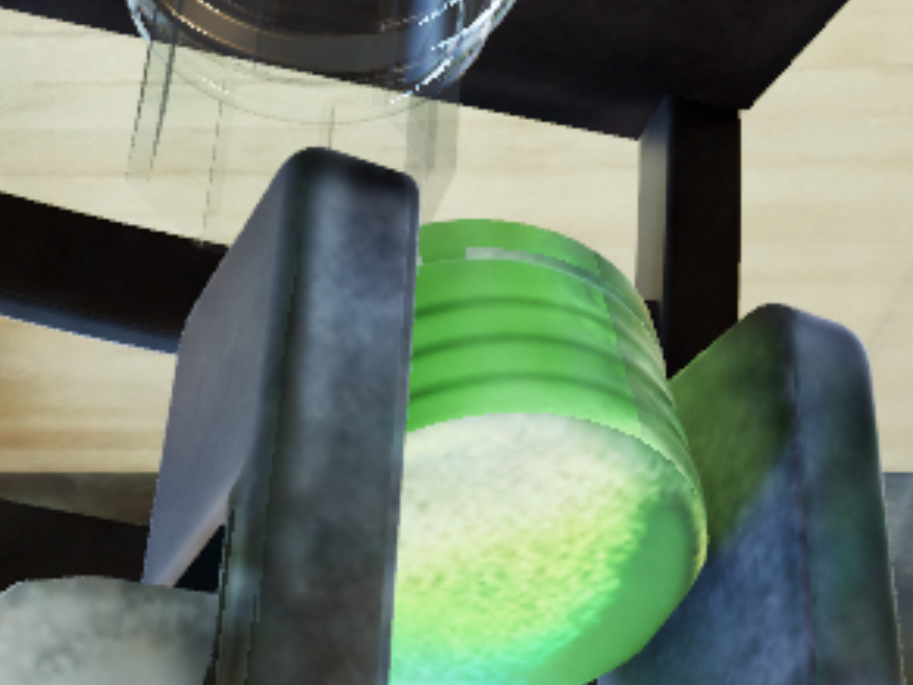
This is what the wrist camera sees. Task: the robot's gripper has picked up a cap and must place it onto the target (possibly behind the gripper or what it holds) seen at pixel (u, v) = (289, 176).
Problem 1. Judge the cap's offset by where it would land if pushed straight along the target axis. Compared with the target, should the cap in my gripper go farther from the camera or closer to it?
It should go closer to the camera.

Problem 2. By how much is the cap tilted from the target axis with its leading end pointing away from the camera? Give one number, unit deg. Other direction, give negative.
17.8

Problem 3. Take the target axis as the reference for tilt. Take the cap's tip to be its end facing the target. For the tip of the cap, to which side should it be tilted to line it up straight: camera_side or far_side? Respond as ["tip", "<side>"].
["tip", "camera_side"]

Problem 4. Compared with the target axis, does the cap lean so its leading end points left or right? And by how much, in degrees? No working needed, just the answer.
7.2° left

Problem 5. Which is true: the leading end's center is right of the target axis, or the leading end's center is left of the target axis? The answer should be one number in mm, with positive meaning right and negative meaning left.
11.5
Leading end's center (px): (457, 376)
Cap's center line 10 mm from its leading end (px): (476, 486)
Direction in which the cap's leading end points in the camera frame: [-0.11, -0.67, 0.74]
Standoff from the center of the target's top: 7.8 mm
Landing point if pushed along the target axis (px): (461, 276)
